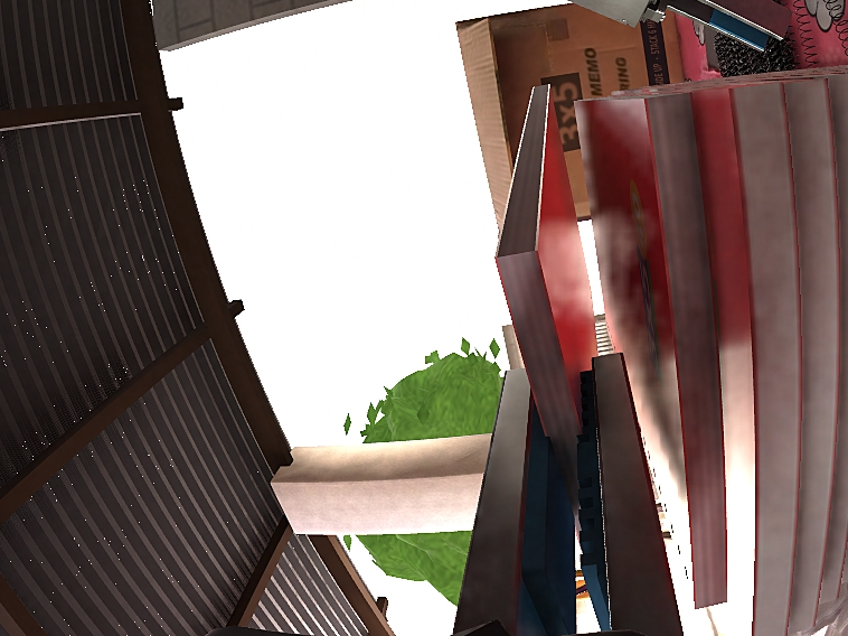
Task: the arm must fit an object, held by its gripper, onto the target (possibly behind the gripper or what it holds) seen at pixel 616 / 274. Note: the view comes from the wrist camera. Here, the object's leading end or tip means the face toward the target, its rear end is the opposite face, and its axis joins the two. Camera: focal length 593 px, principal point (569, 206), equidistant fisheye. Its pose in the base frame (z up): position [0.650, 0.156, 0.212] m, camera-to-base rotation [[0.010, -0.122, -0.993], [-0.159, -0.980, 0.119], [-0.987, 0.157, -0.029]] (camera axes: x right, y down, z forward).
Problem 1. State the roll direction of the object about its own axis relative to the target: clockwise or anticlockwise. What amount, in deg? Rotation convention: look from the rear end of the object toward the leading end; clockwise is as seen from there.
11 degrees clockwise
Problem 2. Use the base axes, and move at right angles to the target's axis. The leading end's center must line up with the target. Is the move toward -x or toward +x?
+x
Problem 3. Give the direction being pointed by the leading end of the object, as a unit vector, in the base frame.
[0.08, 0.02, -1.00]
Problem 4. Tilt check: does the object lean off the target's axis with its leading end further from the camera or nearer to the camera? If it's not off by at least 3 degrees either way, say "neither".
Nearer
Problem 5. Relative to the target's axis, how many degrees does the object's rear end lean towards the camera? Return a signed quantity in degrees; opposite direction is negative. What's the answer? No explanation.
-5
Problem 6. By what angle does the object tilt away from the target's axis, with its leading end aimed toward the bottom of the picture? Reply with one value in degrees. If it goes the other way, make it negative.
-1
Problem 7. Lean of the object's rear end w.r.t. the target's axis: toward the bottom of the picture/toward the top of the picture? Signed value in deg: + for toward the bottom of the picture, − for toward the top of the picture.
1
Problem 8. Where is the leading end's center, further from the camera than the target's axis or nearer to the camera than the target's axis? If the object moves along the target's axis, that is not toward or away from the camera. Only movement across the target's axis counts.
Further
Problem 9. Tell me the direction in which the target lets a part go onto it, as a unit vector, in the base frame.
[0.00, 0.00, -1.00]
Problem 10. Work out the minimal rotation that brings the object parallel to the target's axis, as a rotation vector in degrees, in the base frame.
[-1, 5, 0]
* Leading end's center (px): (578, 281)
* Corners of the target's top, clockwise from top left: (572, 99), (644, 95), (694, 613), (606, 330)
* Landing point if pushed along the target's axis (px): (611, 276)
